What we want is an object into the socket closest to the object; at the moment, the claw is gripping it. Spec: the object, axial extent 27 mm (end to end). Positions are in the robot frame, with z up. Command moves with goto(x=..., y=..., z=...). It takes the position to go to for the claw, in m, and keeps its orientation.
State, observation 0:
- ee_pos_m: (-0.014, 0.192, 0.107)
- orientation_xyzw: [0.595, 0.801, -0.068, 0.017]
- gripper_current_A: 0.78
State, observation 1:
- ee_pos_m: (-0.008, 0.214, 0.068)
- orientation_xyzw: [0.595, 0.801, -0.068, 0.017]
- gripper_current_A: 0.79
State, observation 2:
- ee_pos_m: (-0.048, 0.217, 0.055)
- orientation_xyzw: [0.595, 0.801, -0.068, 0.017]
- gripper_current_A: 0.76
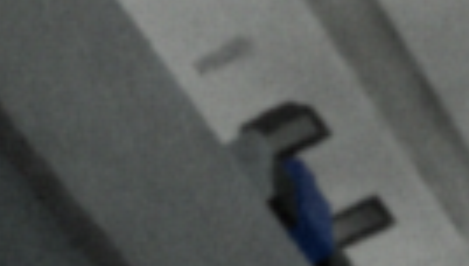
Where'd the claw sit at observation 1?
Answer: (-0.008, 0.214, 0.068)
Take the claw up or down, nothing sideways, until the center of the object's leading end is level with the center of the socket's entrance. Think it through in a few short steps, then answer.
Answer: Now at (-0.048, 0.217, 0.055)
Move by (0.000, 0.000, -0.025)
x: -0.048 + 0.000 = -0.048
y: 0.217 + 0.000 = 0.217
z: 0.055 - 0.025 = 0.030
=> goto(x=-0.048, y=0.217, z=0.030)
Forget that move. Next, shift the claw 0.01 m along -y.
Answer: goto(x=-0.048, y=0.207, z=0.055)
